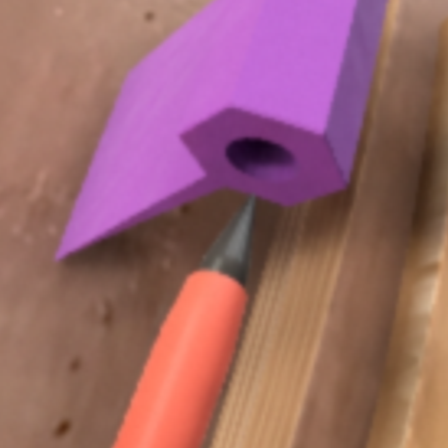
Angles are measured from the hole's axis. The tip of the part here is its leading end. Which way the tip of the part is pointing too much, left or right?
It points too much to the right.
